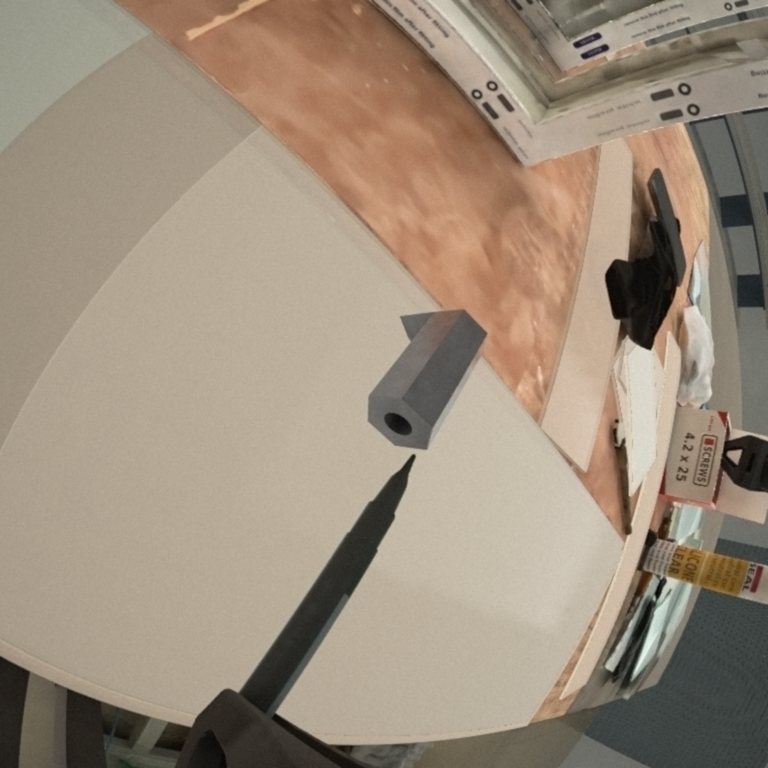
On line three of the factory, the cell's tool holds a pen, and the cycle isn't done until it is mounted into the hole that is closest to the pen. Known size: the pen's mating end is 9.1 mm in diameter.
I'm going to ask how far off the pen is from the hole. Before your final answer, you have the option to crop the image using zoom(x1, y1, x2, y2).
zoom(310, 380, 470, 540)
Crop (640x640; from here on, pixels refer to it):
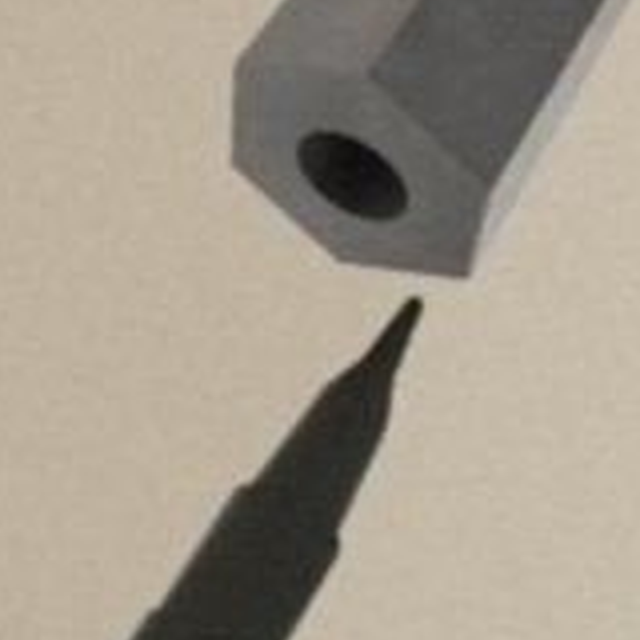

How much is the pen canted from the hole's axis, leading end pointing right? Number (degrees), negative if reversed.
-1

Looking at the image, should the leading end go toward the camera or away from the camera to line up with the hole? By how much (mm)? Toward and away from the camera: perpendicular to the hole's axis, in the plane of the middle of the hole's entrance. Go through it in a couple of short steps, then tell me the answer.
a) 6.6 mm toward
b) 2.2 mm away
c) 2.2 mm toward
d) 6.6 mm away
Leading end at (420, 294), hole at (351, 177)
Gap along the axis ≈ 4.4 mm
Pushed straight in, it lands at (445, 254)
Its miss has a component of 15.0 px away from the camera
Scale that way ≈ 6.7 px/mm
Offset = 15.0 / 6.7 = 2.2 mm
Answer: c

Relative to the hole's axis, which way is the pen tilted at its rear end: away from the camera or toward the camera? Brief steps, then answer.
If it were straight, the pen would be seen about 59° from end-on
It's seen about 57° from end-on
Its rear end leans 59 - 57 = 2° toward the camera, so its leading end points away from the camera
Answer: Toward
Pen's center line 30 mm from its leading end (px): (237, 600)
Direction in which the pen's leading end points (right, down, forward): [0.47, -0.62, 0.63]
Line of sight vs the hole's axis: 57°
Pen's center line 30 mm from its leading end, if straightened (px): (227, 600)
